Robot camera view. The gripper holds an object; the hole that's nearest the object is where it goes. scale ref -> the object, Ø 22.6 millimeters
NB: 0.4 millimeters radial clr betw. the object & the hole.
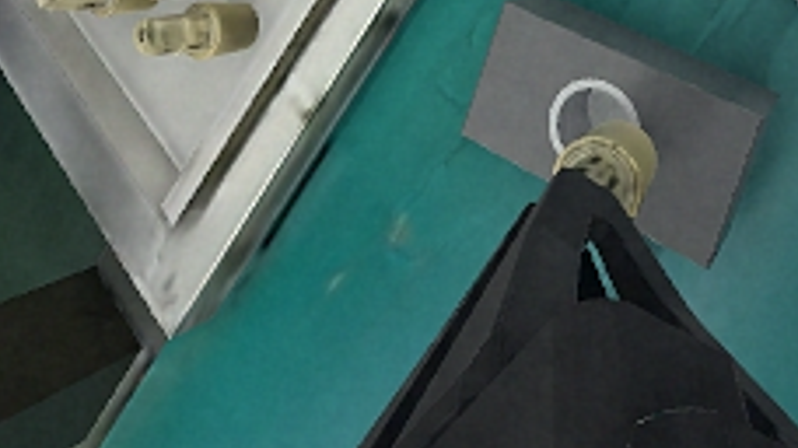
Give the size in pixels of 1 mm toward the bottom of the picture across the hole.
3.5
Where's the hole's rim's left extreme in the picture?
[556, 124]
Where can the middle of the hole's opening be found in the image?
[593, 128]
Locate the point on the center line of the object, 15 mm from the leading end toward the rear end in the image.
[602, 177]
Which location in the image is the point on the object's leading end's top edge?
[619, 118]
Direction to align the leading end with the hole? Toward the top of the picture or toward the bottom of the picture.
up
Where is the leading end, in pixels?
[620, 156]
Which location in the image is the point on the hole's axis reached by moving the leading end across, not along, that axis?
[576, 139]
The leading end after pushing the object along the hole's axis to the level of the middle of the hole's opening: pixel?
[635, 143]
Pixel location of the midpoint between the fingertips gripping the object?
[568, 200]
